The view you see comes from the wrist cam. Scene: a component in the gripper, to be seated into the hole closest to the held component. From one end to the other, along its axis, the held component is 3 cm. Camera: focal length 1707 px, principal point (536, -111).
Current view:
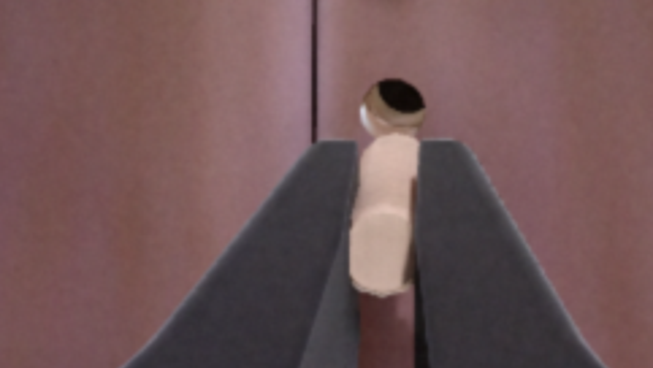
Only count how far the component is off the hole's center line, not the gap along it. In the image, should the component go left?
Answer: Yes
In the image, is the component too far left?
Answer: No
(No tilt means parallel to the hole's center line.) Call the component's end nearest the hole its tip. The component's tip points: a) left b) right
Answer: a
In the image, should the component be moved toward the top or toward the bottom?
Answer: Top
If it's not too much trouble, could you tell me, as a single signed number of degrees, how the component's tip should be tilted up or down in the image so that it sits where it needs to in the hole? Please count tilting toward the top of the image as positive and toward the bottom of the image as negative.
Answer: +4°
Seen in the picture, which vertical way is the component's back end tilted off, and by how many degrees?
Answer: Up, 4°
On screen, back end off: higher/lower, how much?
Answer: Higher, 4°
